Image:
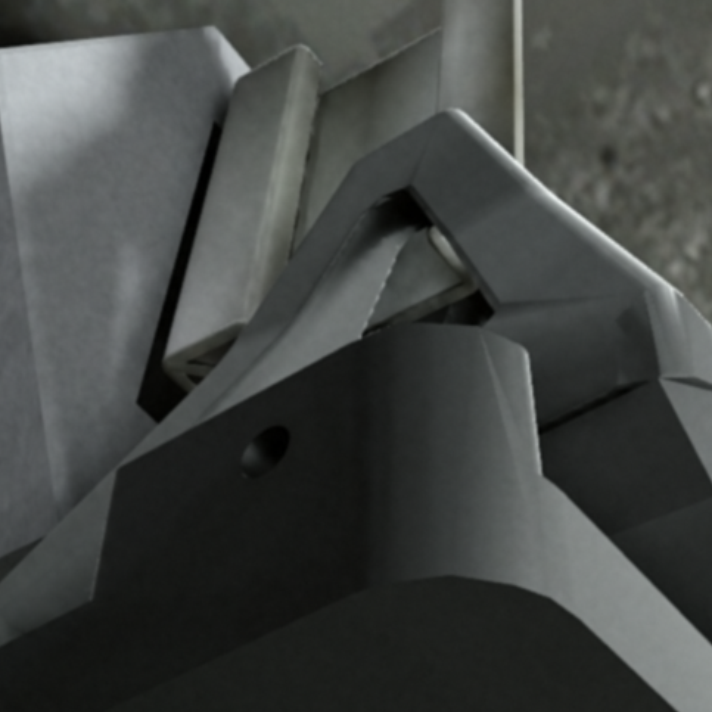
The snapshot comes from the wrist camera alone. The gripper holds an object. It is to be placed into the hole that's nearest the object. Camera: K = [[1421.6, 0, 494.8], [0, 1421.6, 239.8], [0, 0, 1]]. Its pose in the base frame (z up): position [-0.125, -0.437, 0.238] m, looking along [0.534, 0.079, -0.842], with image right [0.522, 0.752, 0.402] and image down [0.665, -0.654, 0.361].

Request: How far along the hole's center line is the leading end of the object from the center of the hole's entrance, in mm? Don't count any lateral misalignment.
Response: 3 mm
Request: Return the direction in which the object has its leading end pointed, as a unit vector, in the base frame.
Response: [0.02, -0.87, -0.49]
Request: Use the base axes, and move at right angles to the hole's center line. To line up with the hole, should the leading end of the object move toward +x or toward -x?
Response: +x
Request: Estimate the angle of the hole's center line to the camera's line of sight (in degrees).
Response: 62
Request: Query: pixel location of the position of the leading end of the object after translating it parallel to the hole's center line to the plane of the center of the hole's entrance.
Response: [293, 330]
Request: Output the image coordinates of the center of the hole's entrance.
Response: [294, 364]
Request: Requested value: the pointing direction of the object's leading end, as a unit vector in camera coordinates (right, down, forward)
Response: [-0.84, 0.41, 0.35]
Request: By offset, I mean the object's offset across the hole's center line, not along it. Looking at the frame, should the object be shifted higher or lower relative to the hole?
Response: Lower
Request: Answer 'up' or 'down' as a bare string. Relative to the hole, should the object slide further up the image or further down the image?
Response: down
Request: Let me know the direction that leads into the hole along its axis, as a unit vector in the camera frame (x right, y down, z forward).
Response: [-0.85, 0.42, 0.31]
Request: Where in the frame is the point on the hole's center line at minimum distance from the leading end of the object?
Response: [312, 356]
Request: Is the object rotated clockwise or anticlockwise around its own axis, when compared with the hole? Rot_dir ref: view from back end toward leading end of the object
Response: Anticlockwise
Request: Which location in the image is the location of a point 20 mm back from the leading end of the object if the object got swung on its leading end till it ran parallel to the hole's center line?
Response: [432, 261]
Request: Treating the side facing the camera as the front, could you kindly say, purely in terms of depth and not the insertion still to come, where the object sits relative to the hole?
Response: Behind it
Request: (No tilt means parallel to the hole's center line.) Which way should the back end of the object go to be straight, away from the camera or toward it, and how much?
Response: Away from the camera, 2 degrees.
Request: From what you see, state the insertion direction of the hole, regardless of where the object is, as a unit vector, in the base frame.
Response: [0.00, -0.89, -0.46]
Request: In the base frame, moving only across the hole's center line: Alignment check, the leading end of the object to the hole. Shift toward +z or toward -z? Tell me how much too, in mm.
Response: 5 mm +z
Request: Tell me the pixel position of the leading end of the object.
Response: [310, 321]
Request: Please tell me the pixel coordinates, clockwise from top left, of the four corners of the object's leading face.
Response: [230, 82], [419, 291], [399, 583], [155, 364]
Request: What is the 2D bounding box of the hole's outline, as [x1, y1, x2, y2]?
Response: [135, 120, 404, 636]
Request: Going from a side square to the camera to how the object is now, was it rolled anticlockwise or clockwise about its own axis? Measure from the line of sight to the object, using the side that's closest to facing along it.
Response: Anticlockwise
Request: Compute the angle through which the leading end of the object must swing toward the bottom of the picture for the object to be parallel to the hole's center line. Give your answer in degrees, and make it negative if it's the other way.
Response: 0
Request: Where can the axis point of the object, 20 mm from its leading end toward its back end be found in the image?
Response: [430, 263]
